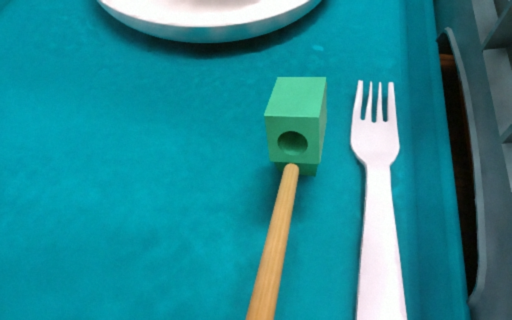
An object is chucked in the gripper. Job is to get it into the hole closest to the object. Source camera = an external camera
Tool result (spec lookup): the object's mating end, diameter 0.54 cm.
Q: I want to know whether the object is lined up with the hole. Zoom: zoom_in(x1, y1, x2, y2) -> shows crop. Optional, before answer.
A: zoom_in(230, 120, 350, 240)
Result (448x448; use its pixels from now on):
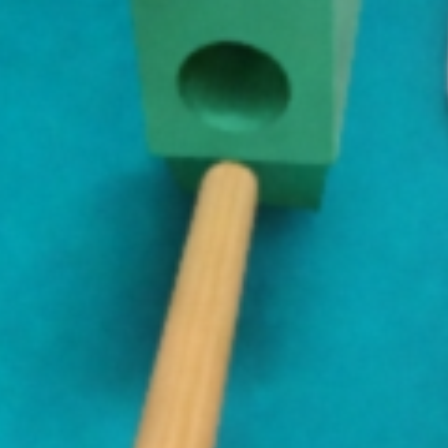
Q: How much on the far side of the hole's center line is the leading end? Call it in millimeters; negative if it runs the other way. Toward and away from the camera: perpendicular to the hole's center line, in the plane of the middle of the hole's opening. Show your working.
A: Leading end at (231, 178), hole at (233, 87)
Gap along the axis ≈ 11.9 mm
Pushed straight in, it lands at (250, 96)
Its miss has a component of 4.7 px further from the camera
Scale that way ≈ 8.2 px/mm
Offset = 4.7 / 8.2 = 0.6 mm
Final answer: 0.6
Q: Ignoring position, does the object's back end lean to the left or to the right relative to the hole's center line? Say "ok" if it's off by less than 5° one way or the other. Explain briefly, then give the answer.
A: Leading end at (231, 178)
20 mm back along its center line: (197, 338)
If it were straight, that would be at (193, 343)
The difference has a component of 2.8 px to the right
At about 12.68 px/mm, that's 2.8 / 12.68 = 0.2 mm
Its back end leans asin(0.2 / 20) = 1° that way, so its leading end points to the left
Final answer: ok
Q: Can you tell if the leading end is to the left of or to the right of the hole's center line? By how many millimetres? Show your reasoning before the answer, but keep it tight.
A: Leading end at (231, 178), hole at (233, 87)
Gap along the axis ≈ 11.9 mm
Pushed straight in, it lands at (250, 96)
Its miss has a component of 19.1 px to the right
Scale that way ≈ 10.57 px/mm
Offset = 19.1 / 10.57 = 1.8 mm
Final answer: 1.8 mm right
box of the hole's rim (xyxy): [176, 41, 290, 132]
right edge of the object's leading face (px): (259, 185)
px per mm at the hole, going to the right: 10.6
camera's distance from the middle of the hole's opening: 14.4 cm
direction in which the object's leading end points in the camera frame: [0.20, -0.62, 0.76]
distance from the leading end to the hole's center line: 1.9 mm
